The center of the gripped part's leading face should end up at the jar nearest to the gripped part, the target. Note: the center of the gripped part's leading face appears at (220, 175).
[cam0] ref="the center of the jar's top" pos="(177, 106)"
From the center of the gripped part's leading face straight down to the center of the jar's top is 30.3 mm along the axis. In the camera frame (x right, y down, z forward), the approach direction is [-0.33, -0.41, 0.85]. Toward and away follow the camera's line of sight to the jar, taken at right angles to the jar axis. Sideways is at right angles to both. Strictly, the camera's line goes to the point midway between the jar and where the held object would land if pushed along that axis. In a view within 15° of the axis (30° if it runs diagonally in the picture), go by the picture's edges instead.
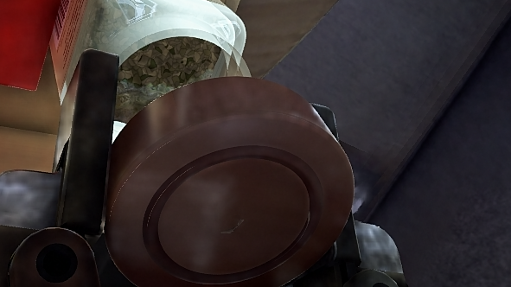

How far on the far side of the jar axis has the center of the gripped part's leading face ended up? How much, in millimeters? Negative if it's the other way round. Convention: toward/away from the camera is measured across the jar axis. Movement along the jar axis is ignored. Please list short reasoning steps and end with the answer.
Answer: Leading end at (220, 175), jar at (177, 106)
Gap along the axis ≈ 30.3 mm
Pushed straight on, it lands at (179, 108)
Its miss has a component of 2.5 px farther from the camera
Scale that way ≈ 3.7 px/mm
Offset = 2.5 / 3.7 = 0.7 mm
Answer: 0.7
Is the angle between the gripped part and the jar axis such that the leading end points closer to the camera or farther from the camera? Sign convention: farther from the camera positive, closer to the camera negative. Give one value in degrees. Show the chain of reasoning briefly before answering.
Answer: If it were straight, the gripped part would be seen about 38° from end-on
It's seen about 41° from end-on
Its rear end leans 41 - 38 = 3° farther from the camera, so its leading end points closer to the camera
Answer: -3
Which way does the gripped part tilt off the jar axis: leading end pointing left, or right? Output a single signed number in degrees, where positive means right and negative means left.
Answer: 8
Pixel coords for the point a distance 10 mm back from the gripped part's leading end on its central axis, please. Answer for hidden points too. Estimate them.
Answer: (232, 211)
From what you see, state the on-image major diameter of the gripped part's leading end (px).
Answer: 233 px
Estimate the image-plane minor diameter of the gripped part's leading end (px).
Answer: 175 px
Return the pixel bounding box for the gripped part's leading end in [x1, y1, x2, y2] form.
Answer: [101, 75, 329, 258]
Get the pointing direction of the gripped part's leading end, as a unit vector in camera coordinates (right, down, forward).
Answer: [-0.23, -0.52, 0.82]
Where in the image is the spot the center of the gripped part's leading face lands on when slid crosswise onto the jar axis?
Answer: (217, 174)
